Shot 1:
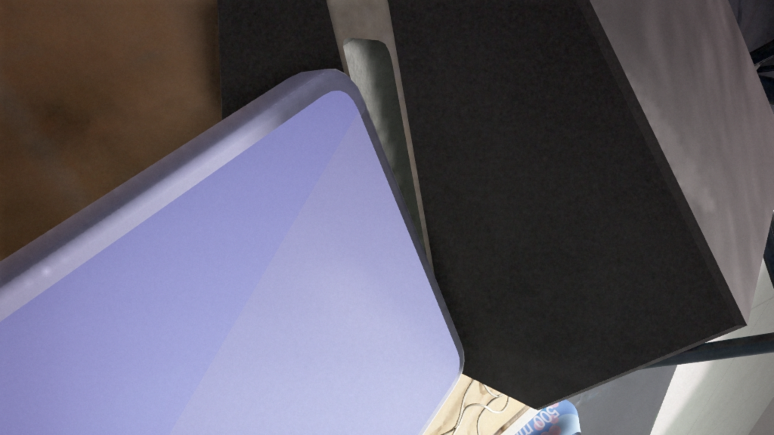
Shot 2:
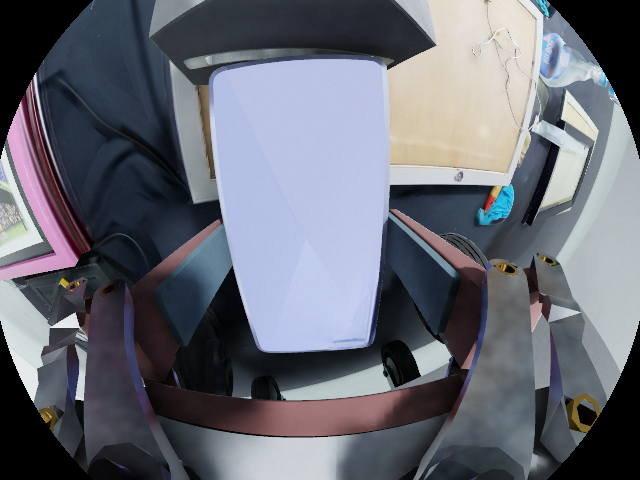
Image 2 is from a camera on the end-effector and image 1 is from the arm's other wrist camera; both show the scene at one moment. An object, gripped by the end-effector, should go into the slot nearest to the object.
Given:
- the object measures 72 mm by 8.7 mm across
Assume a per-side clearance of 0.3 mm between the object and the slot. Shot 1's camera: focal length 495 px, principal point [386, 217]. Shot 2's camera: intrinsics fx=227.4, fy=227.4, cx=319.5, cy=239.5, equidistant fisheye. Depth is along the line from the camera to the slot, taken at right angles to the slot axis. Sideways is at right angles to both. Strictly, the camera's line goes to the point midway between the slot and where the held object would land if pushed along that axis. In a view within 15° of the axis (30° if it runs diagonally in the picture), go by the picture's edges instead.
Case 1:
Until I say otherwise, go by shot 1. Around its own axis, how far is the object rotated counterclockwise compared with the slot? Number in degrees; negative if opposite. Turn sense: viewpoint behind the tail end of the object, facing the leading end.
12.1

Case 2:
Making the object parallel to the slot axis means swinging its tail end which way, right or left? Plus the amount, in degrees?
1.3° right

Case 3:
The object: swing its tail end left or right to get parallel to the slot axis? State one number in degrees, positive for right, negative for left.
1.3

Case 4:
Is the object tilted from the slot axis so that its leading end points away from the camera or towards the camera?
towards

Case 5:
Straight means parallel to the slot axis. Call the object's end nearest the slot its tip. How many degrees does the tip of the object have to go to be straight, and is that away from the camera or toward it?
1.5°, away from the camera

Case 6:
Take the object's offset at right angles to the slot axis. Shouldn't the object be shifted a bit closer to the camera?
No

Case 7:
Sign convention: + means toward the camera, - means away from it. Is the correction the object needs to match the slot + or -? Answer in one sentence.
The correction is -.
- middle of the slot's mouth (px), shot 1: [401, 217]
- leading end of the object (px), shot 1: [406, 237]
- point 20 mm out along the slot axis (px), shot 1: [338, 285]
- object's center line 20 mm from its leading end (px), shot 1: [338, 310]
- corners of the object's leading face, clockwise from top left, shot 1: [319, 71], [355, 67], [470, 358], [439, 347]
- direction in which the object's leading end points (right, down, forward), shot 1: [0.60, -0.60, 0.53]
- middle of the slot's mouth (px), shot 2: [294, 53]
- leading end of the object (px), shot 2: [296, 58]
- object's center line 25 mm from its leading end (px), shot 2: [298, 114]
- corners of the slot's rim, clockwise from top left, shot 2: [204, 56], [377, 57], [368, 63], [208, 65]
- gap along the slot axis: 4 mm
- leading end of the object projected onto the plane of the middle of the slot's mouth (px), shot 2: [295, 49]
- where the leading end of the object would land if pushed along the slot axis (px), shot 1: [418, 223]
